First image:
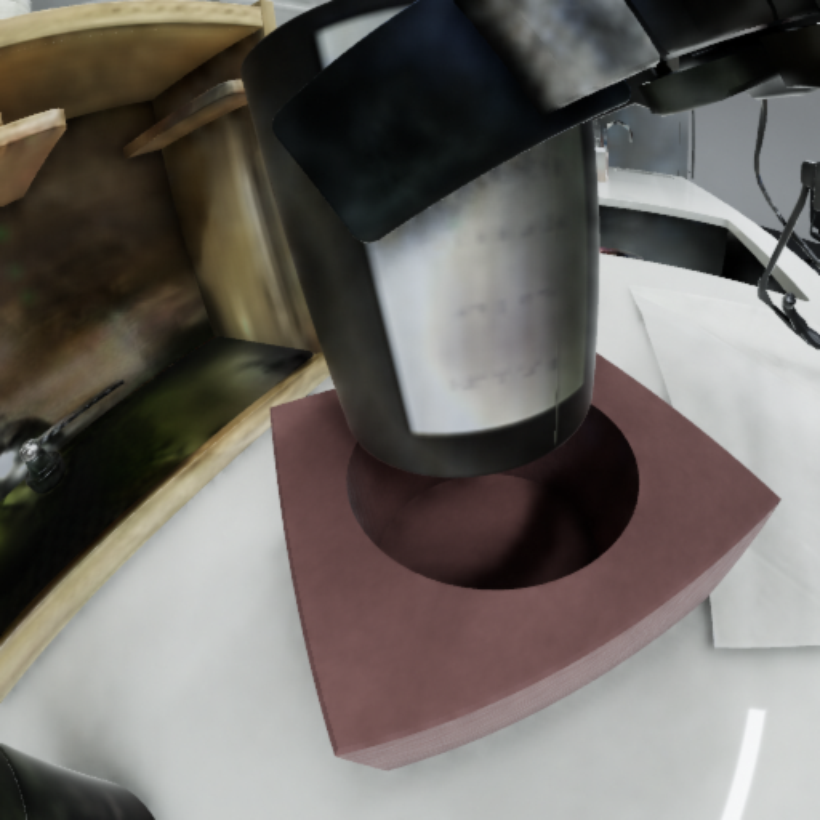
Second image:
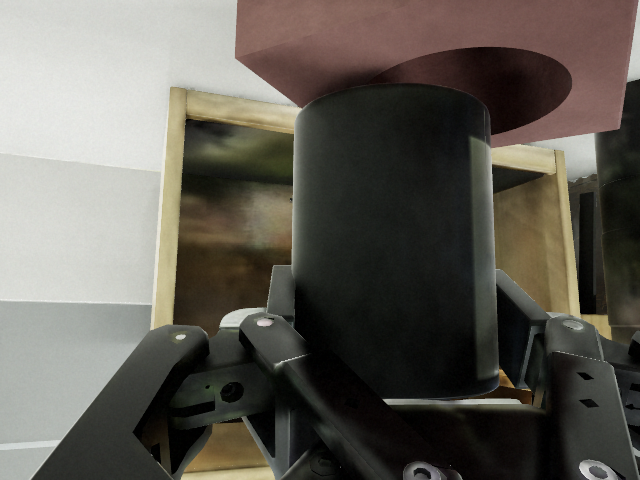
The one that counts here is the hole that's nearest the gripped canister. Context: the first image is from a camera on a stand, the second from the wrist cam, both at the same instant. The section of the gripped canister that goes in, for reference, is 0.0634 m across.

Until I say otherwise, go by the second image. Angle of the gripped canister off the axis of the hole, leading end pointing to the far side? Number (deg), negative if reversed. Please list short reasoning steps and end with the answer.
If it were straight, the gripped canister would be seen about 67° from end-on
It's seen about 71° from end-on
Its rear end leans 71 - 67 = 4° to the far side, so its leading end points to the near side
Answer: -4
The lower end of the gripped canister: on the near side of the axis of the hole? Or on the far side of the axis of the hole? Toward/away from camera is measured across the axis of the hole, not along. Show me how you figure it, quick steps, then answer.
The second image: leading end at (389, 118), hole at (457, 103)
The first image: leading end at (468, 393), hole at (494, 456)
Let g be the gap along the axis, d the offset away from the second image's camera, and s the offset to the right in the second image
s ≈ -21.6 mm
In the second image it looks 2.4 mm out along the axis: 0.91 g + 0.41 d + 0.03 s = 2.4
In the first image it looks -7.0 mm across the axis (right is positive): -0.97 d + 0.23 s = -7.0
Solving: g = 2.4 mm, d = 2.1 mm
Answer: far side
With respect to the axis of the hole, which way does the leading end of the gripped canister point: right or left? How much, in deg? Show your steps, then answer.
Leading end at (389, 118)
50 mm back along its center line: (390, 270)
If it were straight, that would be at (391, 269)
The difference has a component of 1.6 px left
At about 3.19 px/mm, that's 1.6 / 3.19 = 0.5 mm
Its rear end leans asin(0.5 / 50) = 1° that way, so its leading end points right
Answer: right, 1°
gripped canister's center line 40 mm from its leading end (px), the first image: (446, 239)
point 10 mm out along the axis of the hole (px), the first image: (495, 420)
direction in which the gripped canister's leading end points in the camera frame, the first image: [0.18, 0.80, 0.58]
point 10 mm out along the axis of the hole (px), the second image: (458, 133)
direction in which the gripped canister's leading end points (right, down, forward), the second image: [0.01, -1.00, 0.09]
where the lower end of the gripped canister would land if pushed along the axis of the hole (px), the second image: (389, 111)
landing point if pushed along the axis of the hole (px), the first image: (468, 401)
